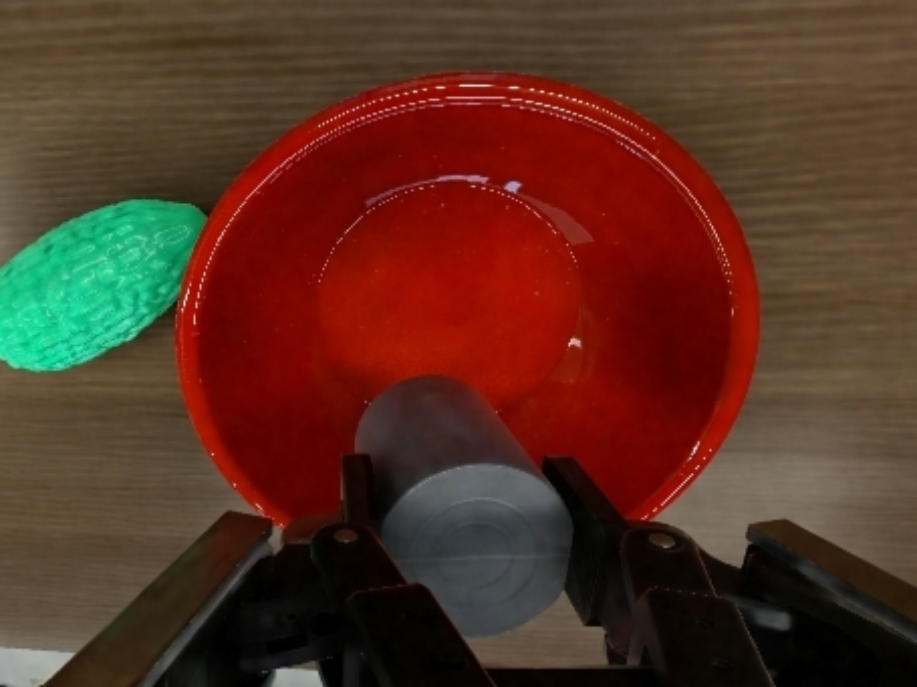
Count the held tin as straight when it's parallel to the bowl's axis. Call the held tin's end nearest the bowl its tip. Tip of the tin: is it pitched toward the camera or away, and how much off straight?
Away, 11°
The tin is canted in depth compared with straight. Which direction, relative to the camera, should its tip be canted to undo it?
Toward the camera
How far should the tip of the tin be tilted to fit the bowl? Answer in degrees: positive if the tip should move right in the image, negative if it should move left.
+9°
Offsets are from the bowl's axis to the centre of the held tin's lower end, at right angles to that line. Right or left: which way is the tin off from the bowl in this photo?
It's off to the left.
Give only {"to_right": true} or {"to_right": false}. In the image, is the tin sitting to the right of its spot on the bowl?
{"to_right": false}
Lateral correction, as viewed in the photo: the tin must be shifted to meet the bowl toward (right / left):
Right
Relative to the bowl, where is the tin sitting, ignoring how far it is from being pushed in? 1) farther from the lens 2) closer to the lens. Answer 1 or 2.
1
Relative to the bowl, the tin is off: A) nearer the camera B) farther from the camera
B
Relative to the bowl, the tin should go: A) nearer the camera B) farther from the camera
A
